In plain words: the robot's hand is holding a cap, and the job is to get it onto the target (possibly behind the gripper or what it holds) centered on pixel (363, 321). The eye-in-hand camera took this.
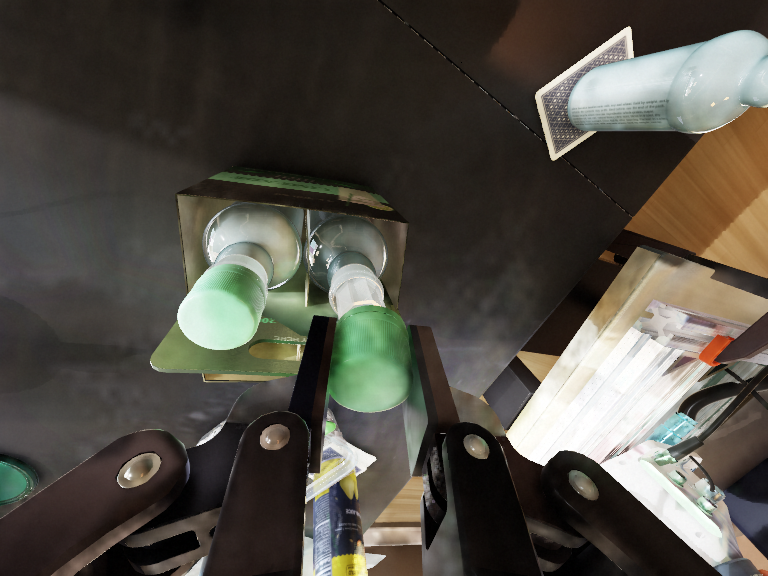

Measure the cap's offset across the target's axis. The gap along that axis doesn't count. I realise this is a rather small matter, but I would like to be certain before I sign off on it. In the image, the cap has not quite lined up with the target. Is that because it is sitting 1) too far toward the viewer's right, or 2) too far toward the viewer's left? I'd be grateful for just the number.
1
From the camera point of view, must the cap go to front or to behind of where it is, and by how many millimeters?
To behind, 5 mm
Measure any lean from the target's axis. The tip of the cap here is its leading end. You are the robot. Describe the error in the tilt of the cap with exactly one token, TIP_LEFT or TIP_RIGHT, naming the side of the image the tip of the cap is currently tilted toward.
TIP_RIGHT
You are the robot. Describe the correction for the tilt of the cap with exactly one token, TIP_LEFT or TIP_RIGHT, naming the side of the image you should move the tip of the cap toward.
TIP_LEFT
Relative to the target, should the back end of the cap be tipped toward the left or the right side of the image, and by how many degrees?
Toward the right side, 11 degrees
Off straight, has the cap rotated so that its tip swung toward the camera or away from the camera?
Toward the camera
